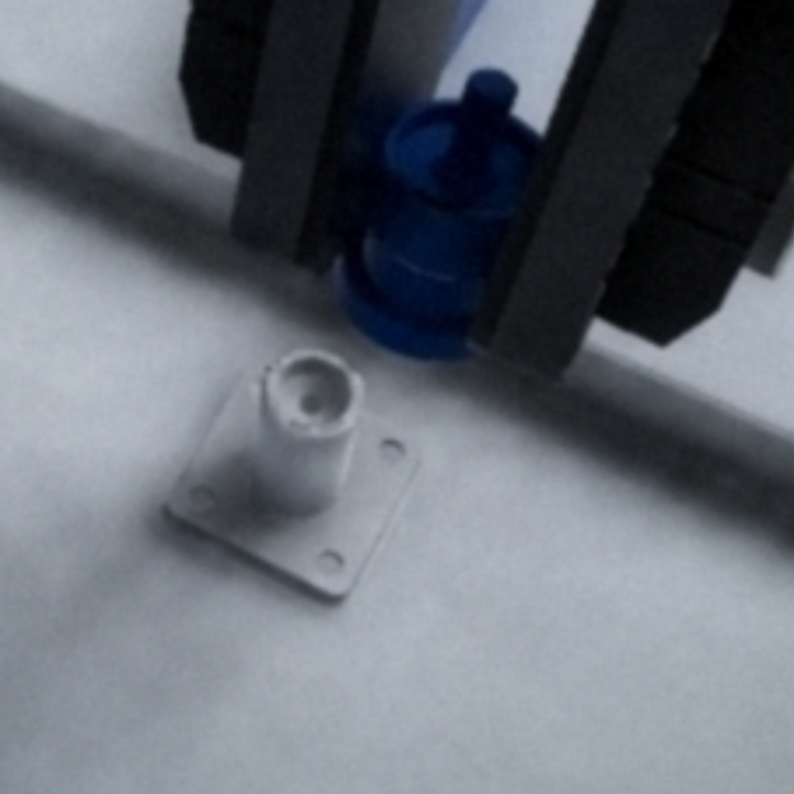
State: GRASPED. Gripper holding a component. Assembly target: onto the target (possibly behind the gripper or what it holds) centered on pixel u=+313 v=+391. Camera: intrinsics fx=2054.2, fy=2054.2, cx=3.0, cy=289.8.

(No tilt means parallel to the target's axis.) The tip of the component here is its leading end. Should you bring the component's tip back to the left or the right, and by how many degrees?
The right, 2°
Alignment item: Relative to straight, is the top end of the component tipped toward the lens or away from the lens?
The top end is tipped 10° away from the lens.
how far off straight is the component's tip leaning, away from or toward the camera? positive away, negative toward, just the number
-10°
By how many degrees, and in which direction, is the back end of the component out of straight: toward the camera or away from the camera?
10°, away from the camera
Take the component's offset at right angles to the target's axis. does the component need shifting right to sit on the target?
no
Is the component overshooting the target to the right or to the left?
right
